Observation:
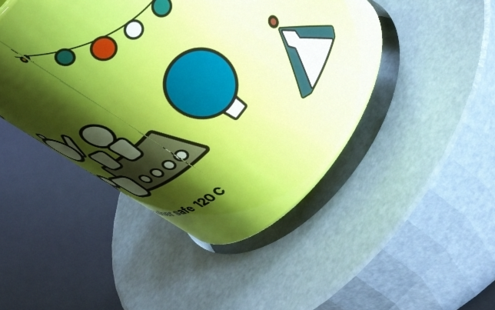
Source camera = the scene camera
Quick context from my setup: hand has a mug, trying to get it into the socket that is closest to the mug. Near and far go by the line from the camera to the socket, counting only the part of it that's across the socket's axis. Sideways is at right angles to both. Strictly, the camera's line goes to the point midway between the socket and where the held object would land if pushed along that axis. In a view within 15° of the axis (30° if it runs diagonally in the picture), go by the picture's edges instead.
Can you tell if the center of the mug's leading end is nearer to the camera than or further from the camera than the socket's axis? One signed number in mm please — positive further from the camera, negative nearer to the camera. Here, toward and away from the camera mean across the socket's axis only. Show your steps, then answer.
Leading end at (280, 118), socket at (283, 121)
Gap along the axis ≈ 4.9 mm
Pushed straight in, it lands at (292, 127)
Its miss has a component of 10.9 px nearer to the camera
Scale that way ≈ 1.83 px/mm
Offset = 10.9 / 1.83 = 6.0 mm
=> -6.0
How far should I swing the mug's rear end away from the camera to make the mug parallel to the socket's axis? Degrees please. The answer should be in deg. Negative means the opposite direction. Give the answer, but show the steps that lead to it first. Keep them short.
If it were straight, the mug would be seen about 58° from end-on
It's seen about 63° from end-on
Its rear end leans 63 - 58 = 5° further from the camera, so its leading end points nearer to the camera
=> -5
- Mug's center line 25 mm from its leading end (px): (215, 72)
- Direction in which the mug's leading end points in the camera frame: [0.73, 0.50, 0.47]
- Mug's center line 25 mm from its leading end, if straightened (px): (219, 72)
